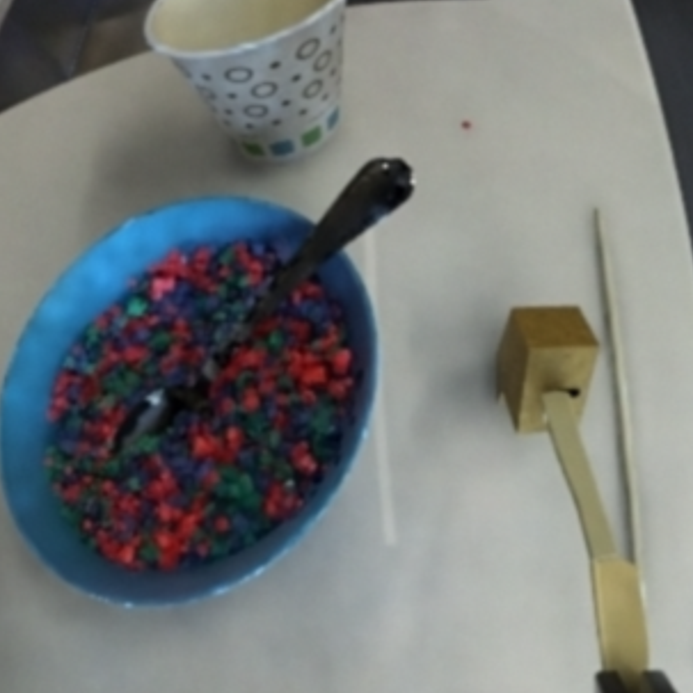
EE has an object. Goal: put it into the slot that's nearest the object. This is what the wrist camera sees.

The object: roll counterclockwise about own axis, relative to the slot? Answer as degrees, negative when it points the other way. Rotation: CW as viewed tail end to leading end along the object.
+6

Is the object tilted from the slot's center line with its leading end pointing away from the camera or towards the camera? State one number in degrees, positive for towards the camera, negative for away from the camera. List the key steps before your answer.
If it were straight, the object would be seen about 45° from end-on
It's seen about 41° from end-on
Its tail end leans 45 - 41 = 4° towards the camera, so its leading end points away from the camera
=> -4

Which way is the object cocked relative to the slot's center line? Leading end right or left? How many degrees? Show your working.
Leading end at x=553, y=392
50 mm back along its center line: x=575, y=484
If it were straight, that would be at x=590, y=487
The difference has a component of 12.5 px left
At about 2.89 px/mm, that's 12.5 / 2.89 = 4.3 mm
Its tail end leans asin(4.3 / 50) = 5° that way, so its leading end points right
=> 5° right

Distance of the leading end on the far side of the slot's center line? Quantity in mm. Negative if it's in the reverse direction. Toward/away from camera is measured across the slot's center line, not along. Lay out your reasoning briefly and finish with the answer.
Leading end at x=553, y=392, slot at x=562, y=393
Gap along the axis ≈ 2.1 mm
Pushed straight in, it lands at x=551, y=388
Its miss has a component of 8.4 px towards the camera
Scale that way ≈ 1.72 px/mm
Offset = 8.4 / 1.72 = 4.9 mm
=> -4.9

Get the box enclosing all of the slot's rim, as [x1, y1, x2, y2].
[546, 388, 578, 398]

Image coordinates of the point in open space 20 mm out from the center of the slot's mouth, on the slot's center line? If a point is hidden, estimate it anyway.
x=576, y=427
